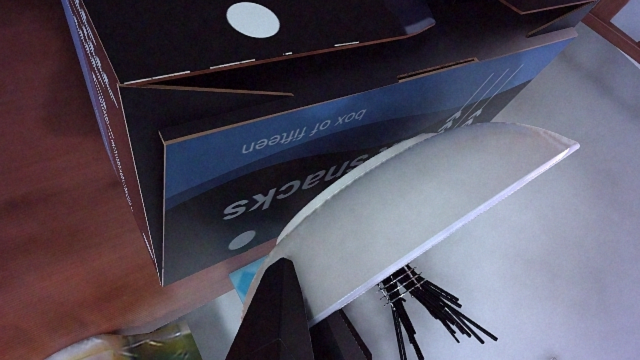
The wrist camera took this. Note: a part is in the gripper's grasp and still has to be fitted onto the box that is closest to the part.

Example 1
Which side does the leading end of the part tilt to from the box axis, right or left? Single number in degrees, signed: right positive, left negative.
-1
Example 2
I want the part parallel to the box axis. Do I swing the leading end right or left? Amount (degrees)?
Right, 1°
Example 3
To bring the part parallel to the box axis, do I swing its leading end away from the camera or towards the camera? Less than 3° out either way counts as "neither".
neither
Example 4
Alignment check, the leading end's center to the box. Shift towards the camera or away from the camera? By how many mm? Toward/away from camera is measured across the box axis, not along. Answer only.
Towards, 2 mm
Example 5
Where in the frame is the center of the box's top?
[380, 156]
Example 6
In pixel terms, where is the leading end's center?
[360, 196]
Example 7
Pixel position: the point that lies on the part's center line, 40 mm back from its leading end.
[407, 263]
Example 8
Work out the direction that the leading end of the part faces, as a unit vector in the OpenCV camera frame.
[-0.53, -0.79, 0.30]
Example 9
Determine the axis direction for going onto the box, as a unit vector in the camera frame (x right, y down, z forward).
[-0.51, -0.80, 0.32]
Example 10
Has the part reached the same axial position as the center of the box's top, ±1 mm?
No
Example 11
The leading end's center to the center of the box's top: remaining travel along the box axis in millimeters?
11 mm
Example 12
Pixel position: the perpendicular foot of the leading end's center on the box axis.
[392, 174]
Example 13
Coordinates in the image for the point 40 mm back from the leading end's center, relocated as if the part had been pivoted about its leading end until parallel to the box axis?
[406, 264]
